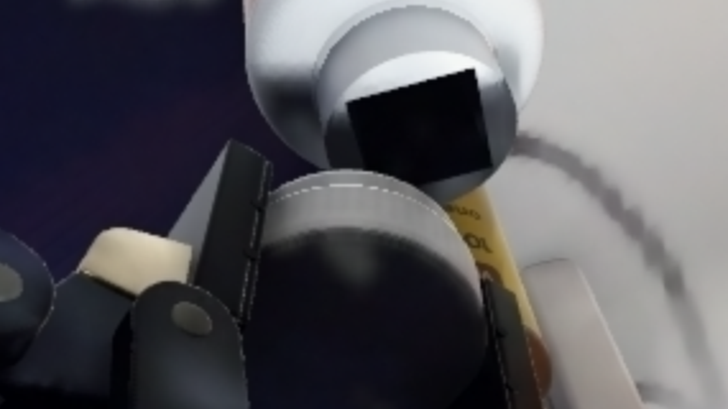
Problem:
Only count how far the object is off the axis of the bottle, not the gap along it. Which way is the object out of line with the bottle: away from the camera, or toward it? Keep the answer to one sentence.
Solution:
It is out of line away from the camera.
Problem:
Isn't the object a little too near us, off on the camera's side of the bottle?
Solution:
No
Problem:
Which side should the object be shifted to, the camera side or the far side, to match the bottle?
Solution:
The camera side, 8.8 mm.
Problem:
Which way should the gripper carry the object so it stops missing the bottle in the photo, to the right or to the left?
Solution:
It should carry it to the right.
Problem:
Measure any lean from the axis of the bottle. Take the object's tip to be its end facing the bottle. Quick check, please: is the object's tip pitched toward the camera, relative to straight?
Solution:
No
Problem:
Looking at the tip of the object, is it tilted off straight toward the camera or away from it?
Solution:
Away
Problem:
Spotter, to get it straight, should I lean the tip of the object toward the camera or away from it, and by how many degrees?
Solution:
Toward the camera, 10°
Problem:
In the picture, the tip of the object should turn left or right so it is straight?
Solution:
left
